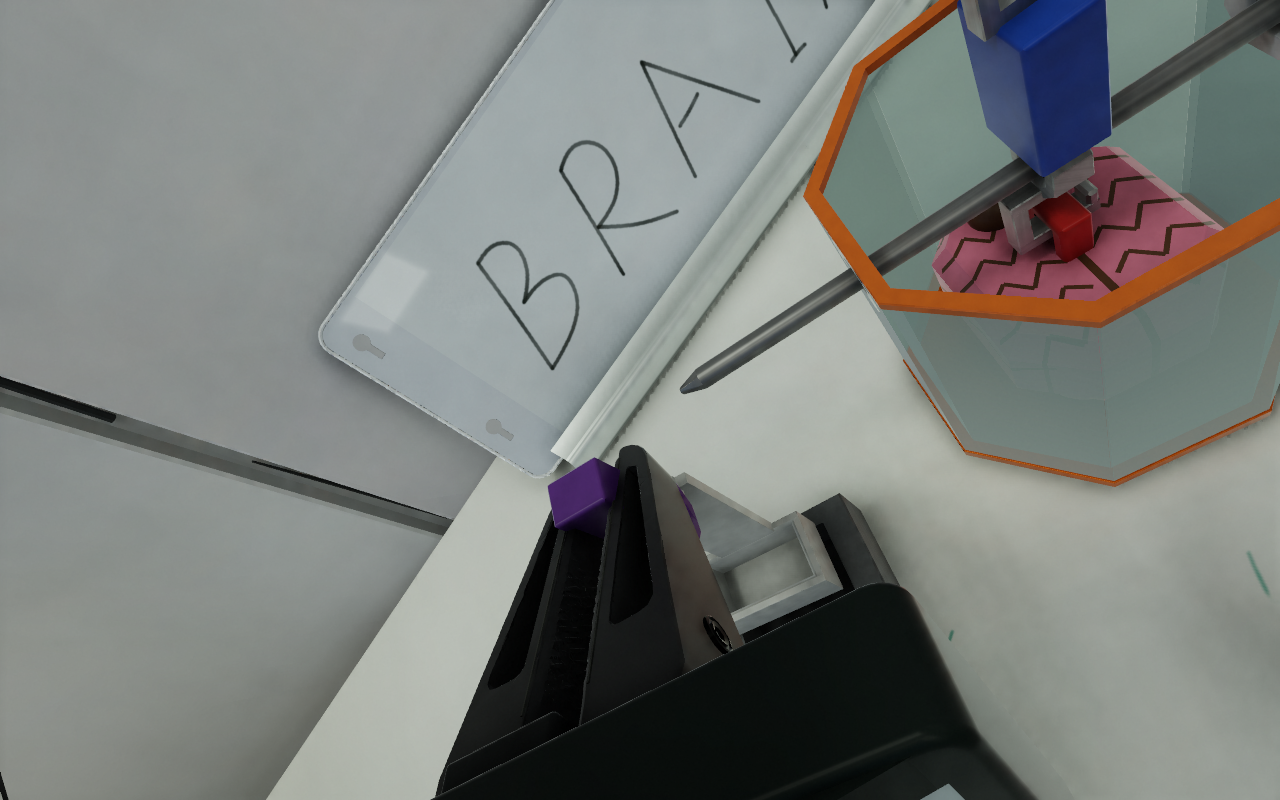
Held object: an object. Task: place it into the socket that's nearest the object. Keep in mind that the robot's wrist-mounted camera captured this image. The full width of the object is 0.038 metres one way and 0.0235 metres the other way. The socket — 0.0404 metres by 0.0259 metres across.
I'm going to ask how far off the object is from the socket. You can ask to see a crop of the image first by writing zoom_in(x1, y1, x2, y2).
zoom_in(470, 300, 970, 800)
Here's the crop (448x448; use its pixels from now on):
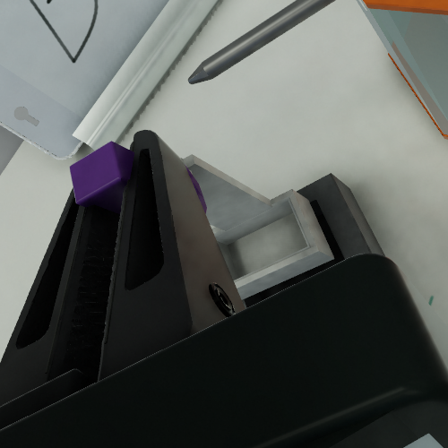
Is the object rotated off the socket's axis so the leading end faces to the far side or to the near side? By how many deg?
far side, 1 deg
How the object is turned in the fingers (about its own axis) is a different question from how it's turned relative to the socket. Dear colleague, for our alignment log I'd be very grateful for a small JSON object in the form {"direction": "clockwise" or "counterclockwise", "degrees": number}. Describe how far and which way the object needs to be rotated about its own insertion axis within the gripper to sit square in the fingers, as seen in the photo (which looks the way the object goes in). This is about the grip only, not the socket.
{"direction": "counterclockwise", "degrees": 2}
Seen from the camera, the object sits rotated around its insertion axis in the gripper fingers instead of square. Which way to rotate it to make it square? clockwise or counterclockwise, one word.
counterclockwise
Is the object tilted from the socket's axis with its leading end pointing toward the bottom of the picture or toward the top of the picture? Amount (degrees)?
0 deg
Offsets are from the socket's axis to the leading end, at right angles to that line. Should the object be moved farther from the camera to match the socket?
No
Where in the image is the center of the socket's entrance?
(281, 254)
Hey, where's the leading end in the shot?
(274, 249)
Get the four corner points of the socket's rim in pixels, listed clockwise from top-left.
(224, 245), (315, 197), (347, 264), (247, 310)
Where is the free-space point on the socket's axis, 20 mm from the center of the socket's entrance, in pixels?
(258, 244)
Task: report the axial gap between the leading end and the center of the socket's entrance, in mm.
2.8 mm
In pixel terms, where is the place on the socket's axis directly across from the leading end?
(278, 252)
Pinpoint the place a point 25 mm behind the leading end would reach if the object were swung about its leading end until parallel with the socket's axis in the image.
(244, 236)
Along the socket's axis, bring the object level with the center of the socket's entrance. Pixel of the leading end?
(277, 251)
